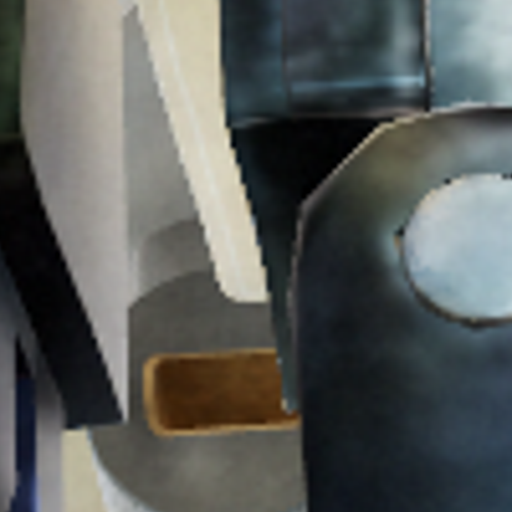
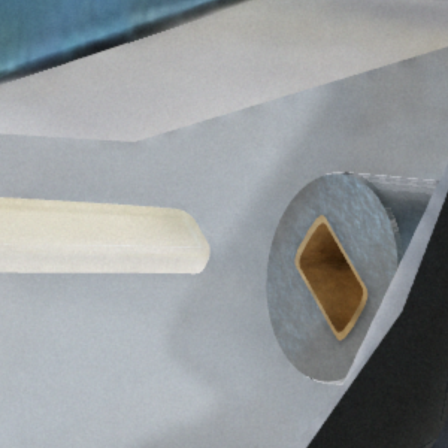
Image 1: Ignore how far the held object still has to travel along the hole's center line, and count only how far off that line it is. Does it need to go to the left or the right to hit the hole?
left
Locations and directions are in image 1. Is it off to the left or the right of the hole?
right
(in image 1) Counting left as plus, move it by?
4 mm
